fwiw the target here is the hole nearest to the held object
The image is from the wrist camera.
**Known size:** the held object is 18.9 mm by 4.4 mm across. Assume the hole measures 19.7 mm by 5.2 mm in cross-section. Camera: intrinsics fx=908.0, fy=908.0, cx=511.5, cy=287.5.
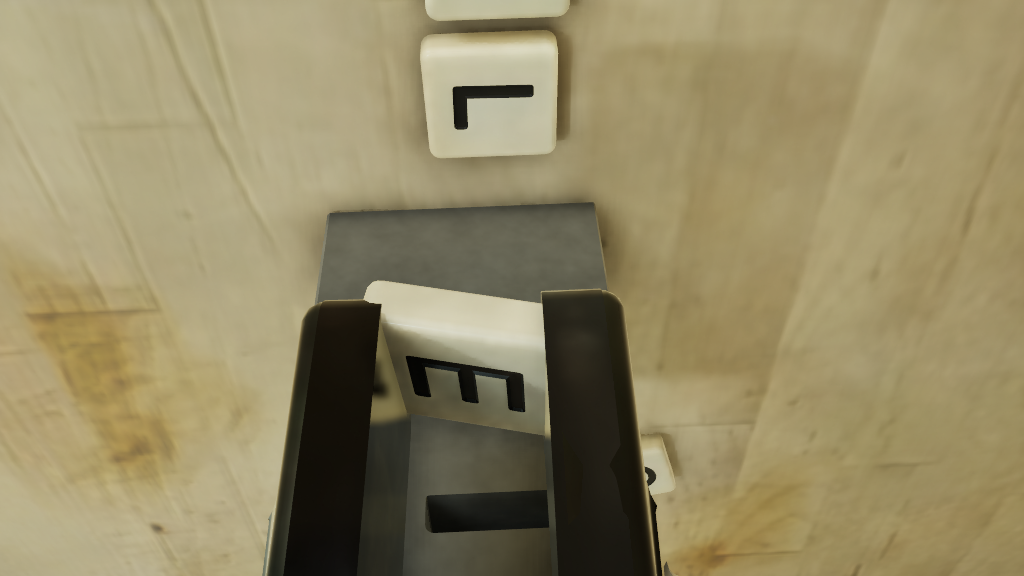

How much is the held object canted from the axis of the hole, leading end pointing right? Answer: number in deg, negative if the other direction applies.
1
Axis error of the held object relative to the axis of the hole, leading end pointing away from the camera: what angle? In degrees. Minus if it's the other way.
9
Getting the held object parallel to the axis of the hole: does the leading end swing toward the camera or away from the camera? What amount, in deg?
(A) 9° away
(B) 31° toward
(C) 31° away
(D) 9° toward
D
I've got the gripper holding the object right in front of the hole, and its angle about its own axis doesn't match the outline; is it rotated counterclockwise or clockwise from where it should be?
It's rotated 13° clockwise from where it should be.
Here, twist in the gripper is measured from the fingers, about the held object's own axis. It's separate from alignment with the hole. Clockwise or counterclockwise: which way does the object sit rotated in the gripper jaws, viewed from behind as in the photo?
Clockwise
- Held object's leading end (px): (475, 407)
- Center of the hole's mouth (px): (505, 510)
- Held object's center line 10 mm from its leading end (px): (468, 361)
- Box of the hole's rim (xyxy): [424, 488, 587, 533]
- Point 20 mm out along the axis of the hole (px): (501, 415)
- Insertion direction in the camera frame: [0.01, 0.69, 0.73]
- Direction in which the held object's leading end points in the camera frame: [0.03, 0.56, 0.83]
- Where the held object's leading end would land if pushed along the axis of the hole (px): (483, 511)
